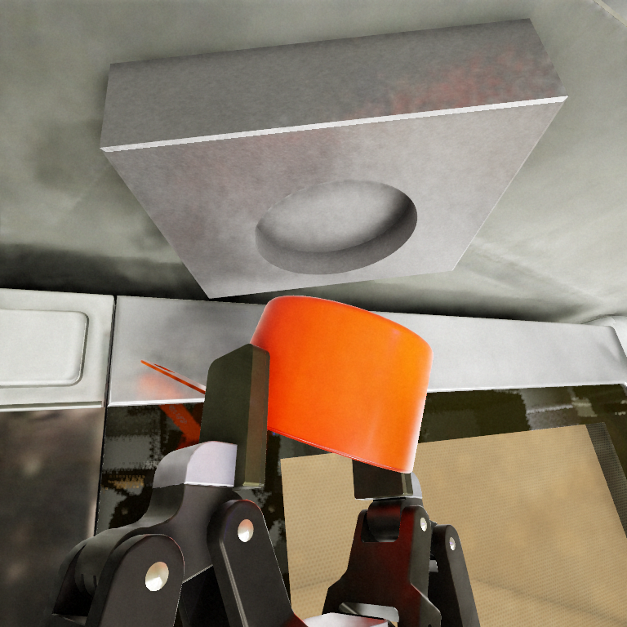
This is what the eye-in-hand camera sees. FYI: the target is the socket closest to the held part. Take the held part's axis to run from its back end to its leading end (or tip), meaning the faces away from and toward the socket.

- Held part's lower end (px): [348, 328]
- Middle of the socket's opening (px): [335, 236]
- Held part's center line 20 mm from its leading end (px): [331, 382]
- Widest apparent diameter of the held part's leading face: 171 px
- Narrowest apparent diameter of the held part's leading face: 41 px
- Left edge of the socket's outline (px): [257, 250]
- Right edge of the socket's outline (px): [416, 222]
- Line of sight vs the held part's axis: 76°
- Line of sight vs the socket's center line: 58°
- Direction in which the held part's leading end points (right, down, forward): [0.31, -0.92, 0.24]
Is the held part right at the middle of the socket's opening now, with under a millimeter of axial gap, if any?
No
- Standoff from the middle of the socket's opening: 39.0 mm
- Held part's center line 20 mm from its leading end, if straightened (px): [356, 383]
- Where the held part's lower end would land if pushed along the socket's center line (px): [334, 236]
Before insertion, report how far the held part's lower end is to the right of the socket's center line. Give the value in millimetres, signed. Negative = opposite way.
-0.5
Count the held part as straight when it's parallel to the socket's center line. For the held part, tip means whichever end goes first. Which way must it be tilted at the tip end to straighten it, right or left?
left
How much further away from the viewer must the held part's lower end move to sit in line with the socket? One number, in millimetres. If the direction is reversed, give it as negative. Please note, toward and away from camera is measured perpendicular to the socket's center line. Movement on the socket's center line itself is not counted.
+0.3
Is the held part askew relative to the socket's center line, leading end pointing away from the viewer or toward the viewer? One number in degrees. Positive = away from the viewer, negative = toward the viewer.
-3
